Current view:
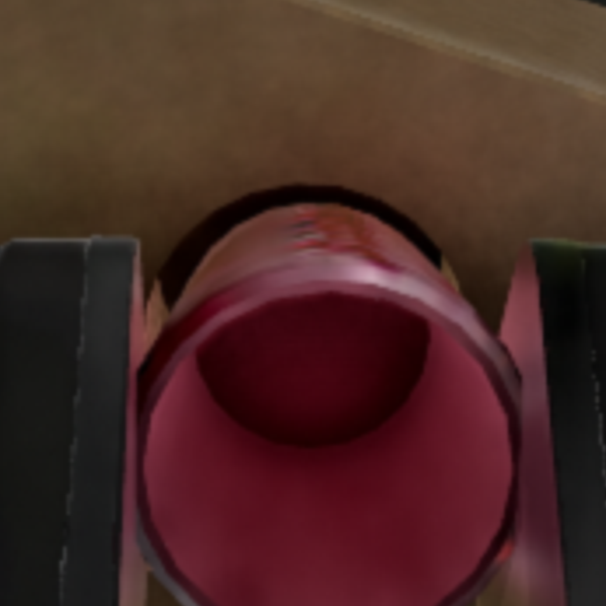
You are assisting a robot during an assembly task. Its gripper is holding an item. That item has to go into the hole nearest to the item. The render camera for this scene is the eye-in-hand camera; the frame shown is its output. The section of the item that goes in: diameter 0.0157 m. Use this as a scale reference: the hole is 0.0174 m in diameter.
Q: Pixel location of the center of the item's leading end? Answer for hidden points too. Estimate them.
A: (310, 325)
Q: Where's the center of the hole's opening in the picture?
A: (304, 336)
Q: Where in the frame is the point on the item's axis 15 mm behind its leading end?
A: (323, 425)
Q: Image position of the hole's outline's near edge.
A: (292, 183)
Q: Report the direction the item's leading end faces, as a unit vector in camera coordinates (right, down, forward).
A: [0.00, -0.24, 0.97]
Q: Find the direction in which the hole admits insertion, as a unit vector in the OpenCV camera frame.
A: [0.01, -0.34, 0.94]
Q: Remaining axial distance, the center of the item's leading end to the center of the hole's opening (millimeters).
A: 5.3 mm
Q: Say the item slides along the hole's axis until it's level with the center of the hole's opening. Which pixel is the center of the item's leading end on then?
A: (307, 287)
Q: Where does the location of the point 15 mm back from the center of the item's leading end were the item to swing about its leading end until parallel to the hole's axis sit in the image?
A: (321, 458)
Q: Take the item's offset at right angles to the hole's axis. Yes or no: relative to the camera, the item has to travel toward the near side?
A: No
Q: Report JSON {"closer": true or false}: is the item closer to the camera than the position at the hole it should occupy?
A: {"closer": true}
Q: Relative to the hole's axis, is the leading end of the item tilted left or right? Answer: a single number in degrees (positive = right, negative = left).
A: -1
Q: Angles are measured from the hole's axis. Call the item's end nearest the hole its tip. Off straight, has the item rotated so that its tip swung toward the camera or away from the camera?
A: Away from the camera
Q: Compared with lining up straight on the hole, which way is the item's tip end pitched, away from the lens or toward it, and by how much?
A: Away from the lens, 6°
